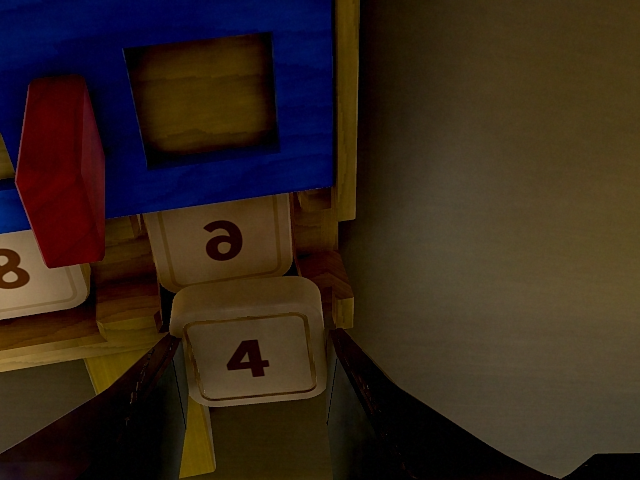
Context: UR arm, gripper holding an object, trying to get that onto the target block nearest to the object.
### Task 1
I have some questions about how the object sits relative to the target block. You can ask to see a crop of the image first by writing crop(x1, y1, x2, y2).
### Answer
crop(40, 100, 420, 480)
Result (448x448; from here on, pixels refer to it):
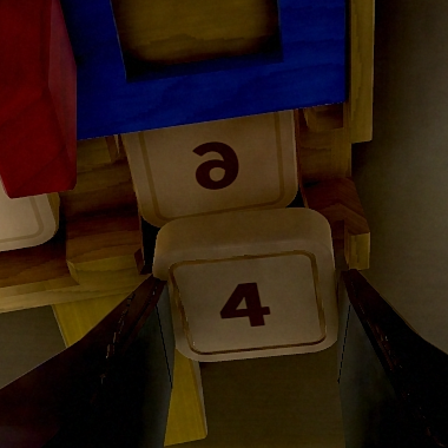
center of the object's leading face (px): (251, 270)
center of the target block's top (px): (215, 165)
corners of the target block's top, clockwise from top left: (115, 112), (293, 87), (300, 210), (144, 236)
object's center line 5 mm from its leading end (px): (250, 293)
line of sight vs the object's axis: 47.2°
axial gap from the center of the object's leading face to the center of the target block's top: 15 mm
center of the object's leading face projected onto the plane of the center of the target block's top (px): (239, 209)
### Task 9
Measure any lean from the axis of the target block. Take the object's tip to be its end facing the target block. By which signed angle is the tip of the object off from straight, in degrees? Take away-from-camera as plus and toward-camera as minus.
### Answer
+2.3°
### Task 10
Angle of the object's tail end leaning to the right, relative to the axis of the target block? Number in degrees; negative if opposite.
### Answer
-8.6
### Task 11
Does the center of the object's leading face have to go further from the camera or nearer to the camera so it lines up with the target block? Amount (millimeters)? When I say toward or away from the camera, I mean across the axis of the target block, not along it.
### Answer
nearer, 12 mm
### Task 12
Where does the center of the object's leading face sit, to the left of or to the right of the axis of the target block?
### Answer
right
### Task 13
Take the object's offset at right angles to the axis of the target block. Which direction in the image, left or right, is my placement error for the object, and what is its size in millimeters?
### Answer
Right, 3 mm
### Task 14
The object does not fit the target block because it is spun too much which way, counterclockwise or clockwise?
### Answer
counterclockwise
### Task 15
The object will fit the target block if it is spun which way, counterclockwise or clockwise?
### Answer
clockwise
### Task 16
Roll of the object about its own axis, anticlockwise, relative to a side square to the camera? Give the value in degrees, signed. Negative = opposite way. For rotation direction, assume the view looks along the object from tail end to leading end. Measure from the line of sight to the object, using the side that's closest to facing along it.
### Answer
8.7
